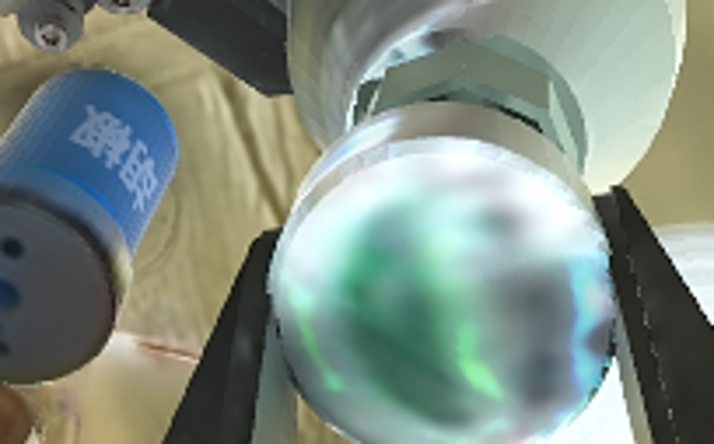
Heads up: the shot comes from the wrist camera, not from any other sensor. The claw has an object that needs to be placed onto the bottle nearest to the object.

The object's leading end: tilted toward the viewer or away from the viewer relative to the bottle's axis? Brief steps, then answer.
If it were straight, the object would be seen about 29° from end-on
It's seen about 21° from end-on
Its back end leans 29 - 21 = 8° toward the viewer, so its leading end points away from the viewer
Answer: Away
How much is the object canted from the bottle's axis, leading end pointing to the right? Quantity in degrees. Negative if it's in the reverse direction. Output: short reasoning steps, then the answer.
Leading end at (445, 255)
10 mm back along its center line: (445, 295)
If it were straight, that would be at (438, 309)
The difference has a component of 5.0 px to the right
At about 11.44 px/mm, that's 5.0 / 11.44 = 0.4 mm
Its back end leans asin(0.4 / 10) = 2° that way, so its leading end points to the left
Answer: -2
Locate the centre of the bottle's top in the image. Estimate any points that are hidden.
(459, 186)
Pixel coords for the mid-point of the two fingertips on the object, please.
(440, 226)
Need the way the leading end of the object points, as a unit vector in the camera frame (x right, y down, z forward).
[0.05, -0.26, 0.96]
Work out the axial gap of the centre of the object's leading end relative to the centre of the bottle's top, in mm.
16.0
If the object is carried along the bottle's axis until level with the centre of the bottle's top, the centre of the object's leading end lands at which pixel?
(454, 182)
